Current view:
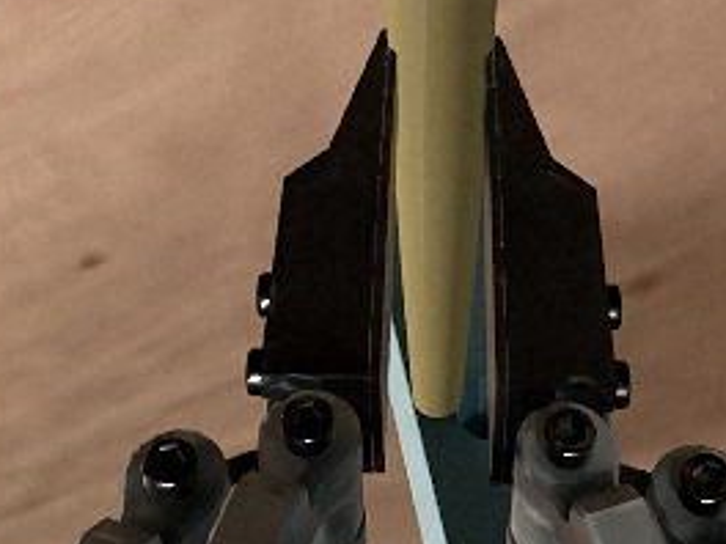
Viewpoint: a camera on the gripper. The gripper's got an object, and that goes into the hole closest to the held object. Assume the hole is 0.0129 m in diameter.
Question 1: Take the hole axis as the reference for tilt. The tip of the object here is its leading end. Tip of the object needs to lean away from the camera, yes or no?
Yes
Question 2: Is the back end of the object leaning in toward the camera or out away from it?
away
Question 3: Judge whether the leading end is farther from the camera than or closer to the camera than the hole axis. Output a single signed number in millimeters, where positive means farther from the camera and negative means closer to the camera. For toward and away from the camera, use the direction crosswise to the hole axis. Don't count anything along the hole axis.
1.6
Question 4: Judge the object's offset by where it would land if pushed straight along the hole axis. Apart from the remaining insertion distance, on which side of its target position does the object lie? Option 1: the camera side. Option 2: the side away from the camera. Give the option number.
2
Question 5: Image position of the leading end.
[437, 396]
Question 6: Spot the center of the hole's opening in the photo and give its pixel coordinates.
[493, 406]
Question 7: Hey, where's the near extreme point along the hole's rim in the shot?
[493, 441]
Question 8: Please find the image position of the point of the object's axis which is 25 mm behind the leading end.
[438, 300]
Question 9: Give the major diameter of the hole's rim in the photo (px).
75
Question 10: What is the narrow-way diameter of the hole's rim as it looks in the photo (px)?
67
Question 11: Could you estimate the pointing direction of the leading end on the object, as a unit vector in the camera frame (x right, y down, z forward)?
[-0.01, 0.82, 0.57]
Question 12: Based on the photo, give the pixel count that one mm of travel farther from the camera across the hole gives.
5.2
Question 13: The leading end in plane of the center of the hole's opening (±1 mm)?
yes
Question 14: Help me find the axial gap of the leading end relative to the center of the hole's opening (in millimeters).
0.4
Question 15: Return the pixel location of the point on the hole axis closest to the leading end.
[493, 405]
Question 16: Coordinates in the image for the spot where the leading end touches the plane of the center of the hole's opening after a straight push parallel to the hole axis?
[437, 397]
